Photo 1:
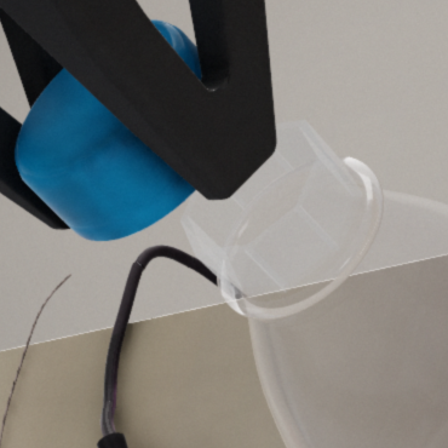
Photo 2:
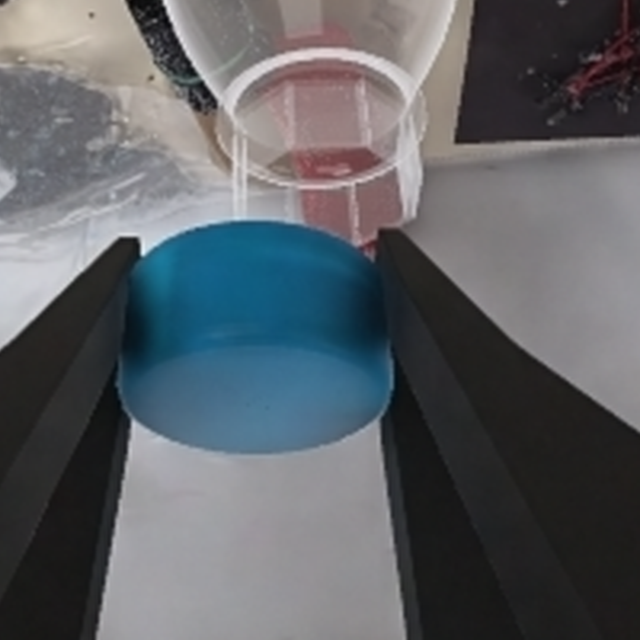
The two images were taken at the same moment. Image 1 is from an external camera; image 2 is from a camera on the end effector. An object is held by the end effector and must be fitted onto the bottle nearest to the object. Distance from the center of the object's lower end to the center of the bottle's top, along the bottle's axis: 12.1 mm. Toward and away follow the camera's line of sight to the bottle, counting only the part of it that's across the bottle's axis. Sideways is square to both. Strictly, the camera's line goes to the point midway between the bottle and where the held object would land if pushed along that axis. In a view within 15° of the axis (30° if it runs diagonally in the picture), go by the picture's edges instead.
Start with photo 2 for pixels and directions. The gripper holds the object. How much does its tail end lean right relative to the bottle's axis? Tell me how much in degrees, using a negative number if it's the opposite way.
0
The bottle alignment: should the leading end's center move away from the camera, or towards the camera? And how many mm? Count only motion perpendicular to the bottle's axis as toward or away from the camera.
Towards, 2 mm
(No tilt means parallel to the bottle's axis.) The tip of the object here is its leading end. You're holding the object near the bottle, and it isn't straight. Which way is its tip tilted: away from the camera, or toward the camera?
away
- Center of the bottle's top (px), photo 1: [250, 187]
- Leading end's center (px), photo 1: [152, 157]
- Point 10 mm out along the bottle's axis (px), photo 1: [211, 147]
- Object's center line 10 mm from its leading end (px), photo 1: [111, 115]
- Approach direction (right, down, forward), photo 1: [0.59, 0.57, 0.57]
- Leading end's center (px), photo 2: [255, 291]
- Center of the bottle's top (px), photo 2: [325, 198]
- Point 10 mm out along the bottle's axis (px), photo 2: [330, 265]
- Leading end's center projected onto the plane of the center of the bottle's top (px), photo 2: [255, 209]
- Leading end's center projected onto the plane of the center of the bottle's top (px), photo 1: [199, 204]
